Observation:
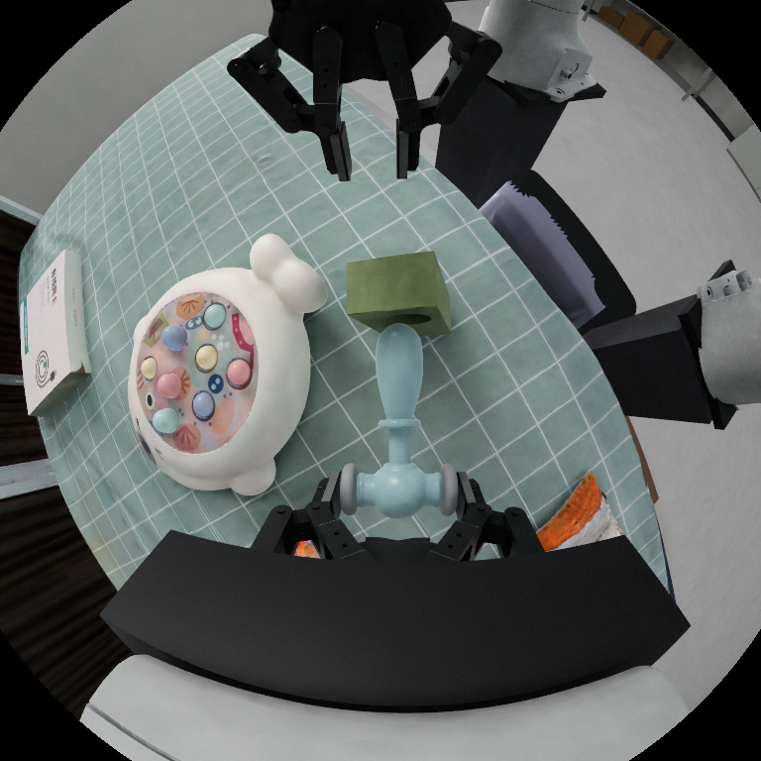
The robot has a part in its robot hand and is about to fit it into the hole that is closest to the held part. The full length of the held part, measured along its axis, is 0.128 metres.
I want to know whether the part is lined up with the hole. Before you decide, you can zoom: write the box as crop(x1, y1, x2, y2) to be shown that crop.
crop(270, 260, 520, 510)
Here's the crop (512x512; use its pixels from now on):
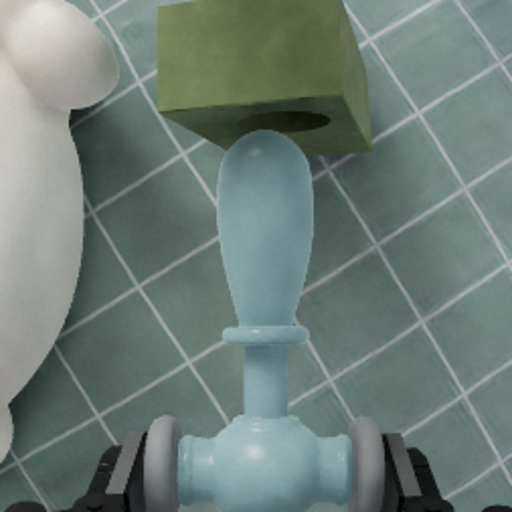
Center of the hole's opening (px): [282, 122]
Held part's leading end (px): [264, 132]
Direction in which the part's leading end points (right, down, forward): [0.01, -0.99, 0.14]
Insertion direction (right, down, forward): [-0.02, -1.00, 0.03]
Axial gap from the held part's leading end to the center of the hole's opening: 1.4 mm
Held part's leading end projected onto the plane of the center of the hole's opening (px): [263, 128]
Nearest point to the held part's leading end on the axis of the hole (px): [283, 126]
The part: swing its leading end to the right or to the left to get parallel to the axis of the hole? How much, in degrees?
Left, 1 degree
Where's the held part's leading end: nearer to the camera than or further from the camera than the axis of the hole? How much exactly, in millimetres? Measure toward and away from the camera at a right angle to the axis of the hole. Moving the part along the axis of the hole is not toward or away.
Unclear from this view: probably between 3.0 mm nearer and 10.0 mm further. I'd look again from closer, or from another side.
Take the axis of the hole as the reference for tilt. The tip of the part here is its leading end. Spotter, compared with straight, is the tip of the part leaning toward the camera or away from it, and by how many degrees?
Away from the camera, 7°
